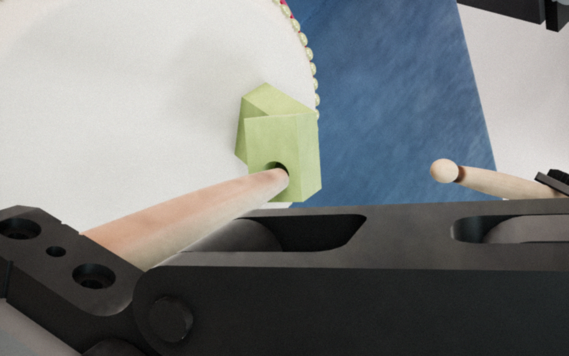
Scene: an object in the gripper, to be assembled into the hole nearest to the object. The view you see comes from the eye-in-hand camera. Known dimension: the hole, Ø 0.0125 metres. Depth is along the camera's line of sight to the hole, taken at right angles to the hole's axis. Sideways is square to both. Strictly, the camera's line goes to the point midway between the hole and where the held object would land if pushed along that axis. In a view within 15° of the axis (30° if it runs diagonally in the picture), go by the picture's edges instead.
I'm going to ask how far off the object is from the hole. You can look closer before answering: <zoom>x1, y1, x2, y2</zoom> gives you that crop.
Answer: <zoom>220, 110, 320, 210</zoom>
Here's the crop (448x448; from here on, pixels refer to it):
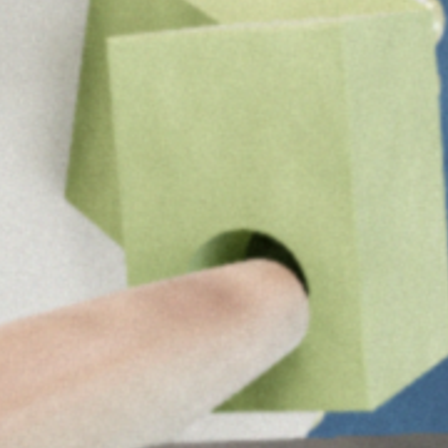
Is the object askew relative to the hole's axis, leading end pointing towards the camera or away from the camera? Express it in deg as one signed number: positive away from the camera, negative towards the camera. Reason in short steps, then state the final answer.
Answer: If it were straight, the object would be seen about 21° from end-on
It's seen about 27° from end-on
Its back end leans 27 - 21 = 6° away from the camera, so its leading end points towards the camera
Answer: -6
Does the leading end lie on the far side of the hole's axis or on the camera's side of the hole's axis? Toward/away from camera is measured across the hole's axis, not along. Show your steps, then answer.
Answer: Leading end at (269, 306), hole at (245, 295)
Gap along the axis ≈ 2.4 mm
Pushed straight in, it lands at (278, 302)
Its miss has a component of 26.9 px towards the camera
Scale that way ≈ 10.01 px/mm
Offset = 26.9 / 10.01 = 2.7 mm
Answer: camera's side
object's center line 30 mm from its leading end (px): (113, 377)
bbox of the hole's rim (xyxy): [182, 229, 309, 361]
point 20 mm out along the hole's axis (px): (167, 331)
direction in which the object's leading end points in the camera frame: [0.41, -0.19, 0.89]
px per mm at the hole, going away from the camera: 10.0
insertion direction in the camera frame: [0.31, -0.16, 0.94]
